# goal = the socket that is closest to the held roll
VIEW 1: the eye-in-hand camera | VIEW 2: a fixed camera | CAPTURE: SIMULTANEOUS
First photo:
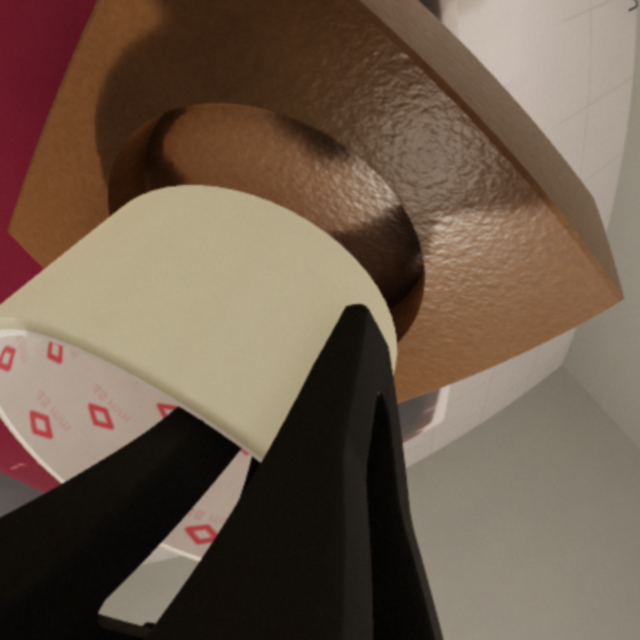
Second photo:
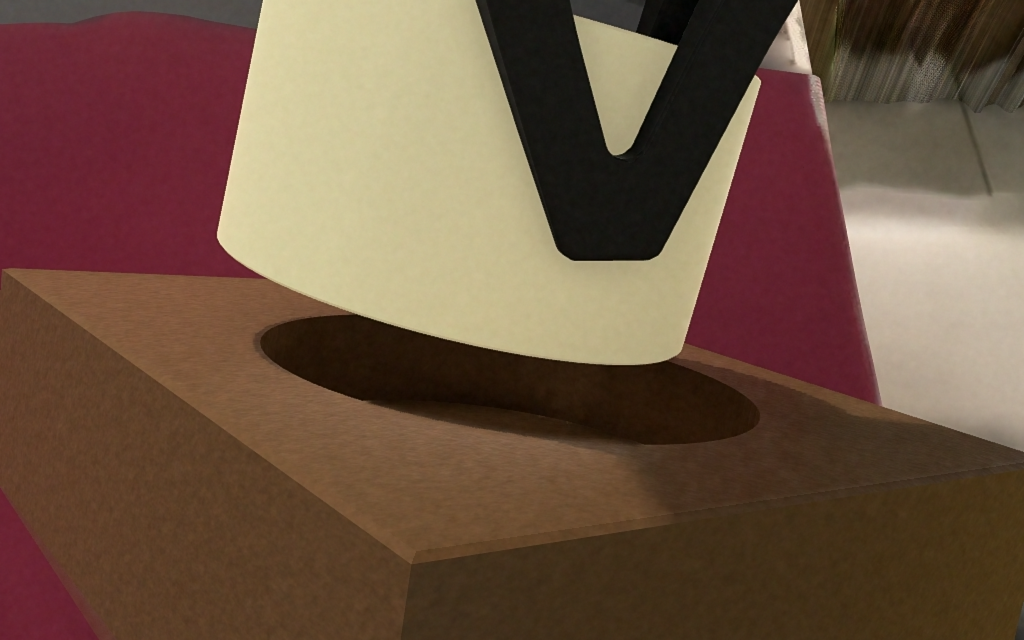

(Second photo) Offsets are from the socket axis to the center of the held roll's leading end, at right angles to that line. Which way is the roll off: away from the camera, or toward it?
away

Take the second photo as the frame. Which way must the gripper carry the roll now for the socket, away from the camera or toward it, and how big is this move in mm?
Toward the camera, 3 mm.

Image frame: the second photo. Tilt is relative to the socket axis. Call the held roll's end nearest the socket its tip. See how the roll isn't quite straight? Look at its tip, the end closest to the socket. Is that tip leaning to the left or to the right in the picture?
Left

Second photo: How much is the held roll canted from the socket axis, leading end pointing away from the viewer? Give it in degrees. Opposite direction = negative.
+3

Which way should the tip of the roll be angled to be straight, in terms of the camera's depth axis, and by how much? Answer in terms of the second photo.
Toward the camera, 3°

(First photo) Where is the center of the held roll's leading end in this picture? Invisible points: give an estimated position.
(230, 332)

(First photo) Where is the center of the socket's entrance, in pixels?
(249, 264)

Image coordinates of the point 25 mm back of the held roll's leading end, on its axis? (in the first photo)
(185, 401)

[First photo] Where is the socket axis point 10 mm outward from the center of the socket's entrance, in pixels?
(232, 290)

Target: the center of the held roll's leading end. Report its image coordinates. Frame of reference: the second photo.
(454, 284)

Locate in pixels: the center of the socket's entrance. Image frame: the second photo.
(511, 367)

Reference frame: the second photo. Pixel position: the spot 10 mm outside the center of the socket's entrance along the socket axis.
(520, 313)

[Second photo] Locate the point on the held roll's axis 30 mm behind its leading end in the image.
(494, 122)

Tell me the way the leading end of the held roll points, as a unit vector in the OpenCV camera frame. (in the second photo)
[-0.25, 0.95, 0.21]

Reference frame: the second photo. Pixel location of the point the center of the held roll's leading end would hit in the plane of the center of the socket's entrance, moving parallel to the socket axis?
(444, 354)

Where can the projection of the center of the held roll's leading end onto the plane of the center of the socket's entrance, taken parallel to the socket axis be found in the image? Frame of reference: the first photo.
(251, 298)

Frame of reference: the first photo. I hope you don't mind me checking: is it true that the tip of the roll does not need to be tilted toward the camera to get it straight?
No

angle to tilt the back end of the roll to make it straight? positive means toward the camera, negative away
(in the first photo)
-6°
